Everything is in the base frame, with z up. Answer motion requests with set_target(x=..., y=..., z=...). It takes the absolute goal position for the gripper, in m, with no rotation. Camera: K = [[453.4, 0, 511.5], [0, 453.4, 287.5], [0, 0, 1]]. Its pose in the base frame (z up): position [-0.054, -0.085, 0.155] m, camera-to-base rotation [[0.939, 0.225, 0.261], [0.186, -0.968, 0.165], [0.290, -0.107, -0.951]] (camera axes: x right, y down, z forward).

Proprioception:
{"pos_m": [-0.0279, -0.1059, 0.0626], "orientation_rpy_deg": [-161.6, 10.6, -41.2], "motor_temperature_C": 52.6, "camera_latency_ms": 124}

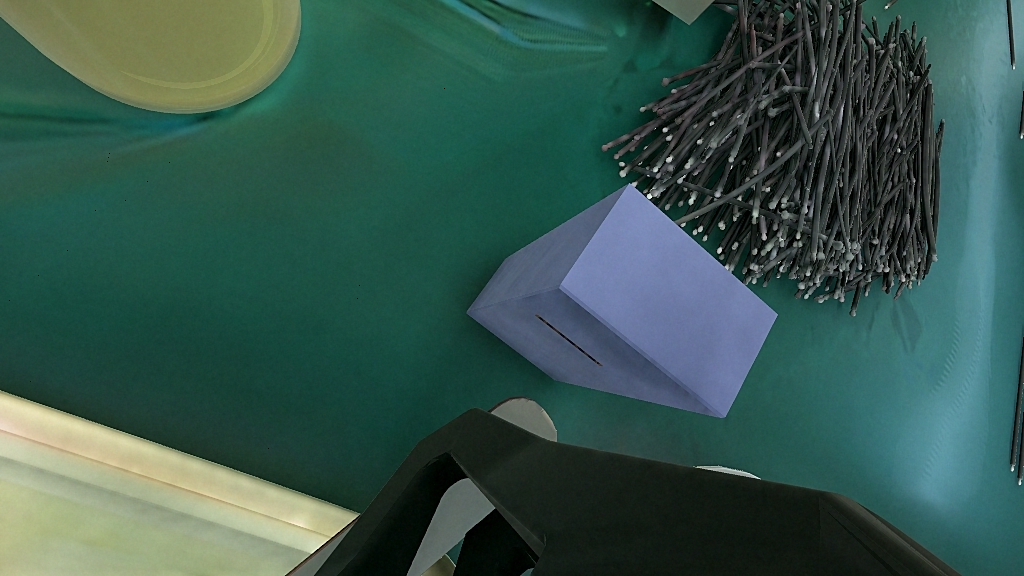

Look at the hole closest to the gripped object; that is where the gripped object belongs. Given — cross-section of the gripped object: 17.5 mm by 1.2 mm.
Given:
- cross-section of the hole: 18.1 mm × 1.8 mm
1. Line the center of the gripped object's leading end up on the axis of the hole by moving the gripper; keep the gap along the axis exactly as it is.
set_target(x=-0.0295, y=-0.1052, z=0.0548)
